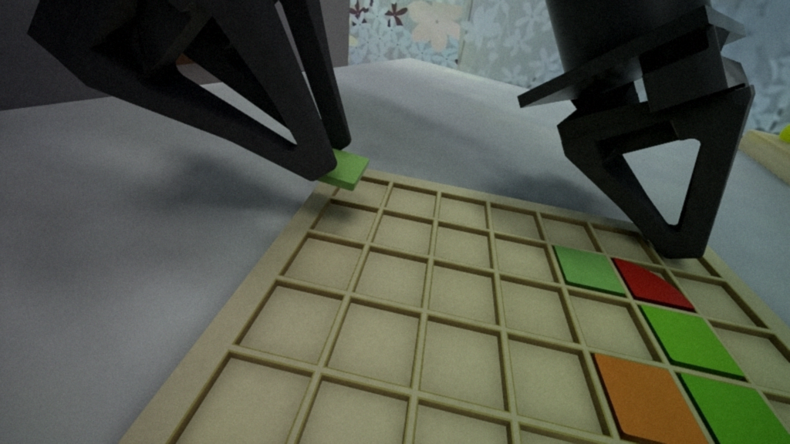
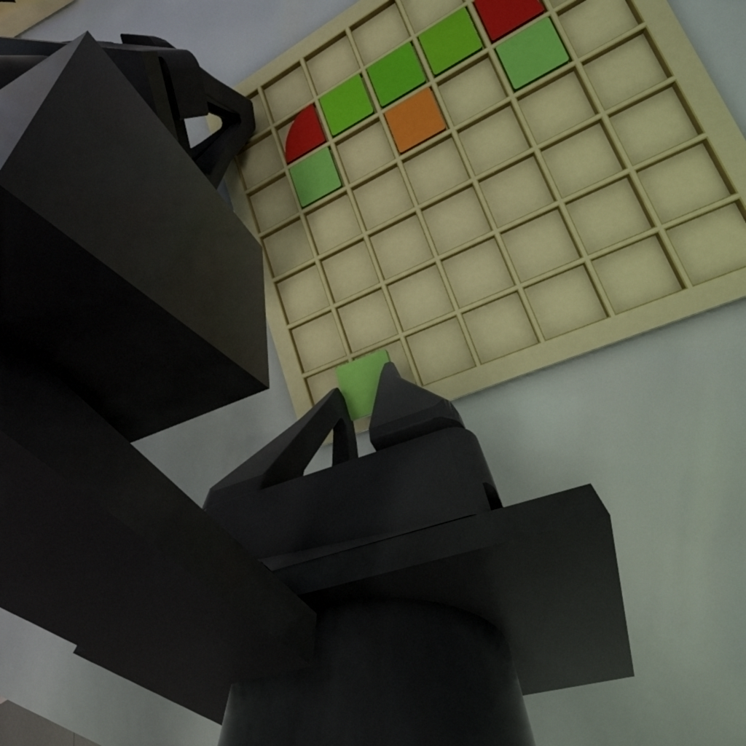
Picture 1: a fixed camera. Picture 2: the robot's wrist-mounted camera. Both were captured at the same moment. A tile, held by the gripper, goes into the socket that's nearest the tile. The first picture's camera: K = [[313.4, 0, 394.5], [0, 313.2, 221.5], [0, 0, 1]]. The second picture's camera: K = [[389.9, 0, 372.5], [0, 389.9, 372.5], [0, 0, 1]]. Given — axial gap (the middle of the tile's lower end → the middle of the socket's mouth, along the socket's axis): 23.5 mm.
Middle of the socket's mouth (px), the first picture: (346, 217)
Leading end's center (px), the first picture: (334, 169)
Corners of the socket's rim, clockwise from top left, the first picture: (330, 198), (378, 208), (365, 240), (310, 228)
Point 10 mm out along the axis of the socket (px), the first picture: (347, 200)
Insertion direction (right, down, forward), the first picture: [-0.13, 0.79, 0.60]
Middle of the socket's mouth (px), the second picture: (383, 372)
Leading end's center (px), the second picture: (370, 385)
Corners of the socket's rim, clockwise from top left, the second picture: (352, 358), (399, 338), (417, 387), (368, 405)
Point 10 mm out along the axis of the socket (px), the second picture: (377, 371)
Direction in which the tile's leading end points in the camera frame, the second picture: [0.33, 0.15, 0.93]
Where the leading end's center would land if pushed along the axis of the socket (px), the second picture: (384, 387)
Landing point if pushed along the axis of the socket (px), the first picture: (333, 212)
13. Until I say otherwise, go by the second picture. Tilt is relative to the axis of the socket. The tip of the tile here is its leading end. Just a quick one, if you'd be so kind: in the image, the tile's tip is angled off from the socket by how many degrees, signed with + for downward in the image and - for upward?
+5°
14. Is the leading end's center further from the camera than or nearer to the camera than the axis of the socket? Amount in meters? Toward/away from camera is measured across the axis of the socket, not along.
Nearer, 0.0017 m
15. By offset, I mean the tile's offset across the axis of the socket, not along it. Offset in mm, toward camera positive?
1.7 mm
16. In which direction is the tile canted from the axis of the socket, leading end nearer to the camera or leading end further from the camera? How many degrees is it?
Nearer, 3 degrees
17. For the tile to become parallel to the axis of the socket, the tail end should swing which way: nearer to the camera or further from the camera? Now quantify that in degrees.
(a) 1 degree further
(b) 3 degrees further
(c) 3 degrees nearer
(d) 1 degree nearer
c
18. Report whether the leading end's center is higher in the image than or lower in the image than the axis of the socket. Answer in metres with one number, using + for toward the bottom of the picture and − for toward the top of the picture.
0.0072
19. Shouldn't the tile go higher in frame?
Yes
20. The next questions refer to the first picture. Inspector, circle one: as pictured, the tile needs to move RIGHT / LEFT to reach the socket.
Right
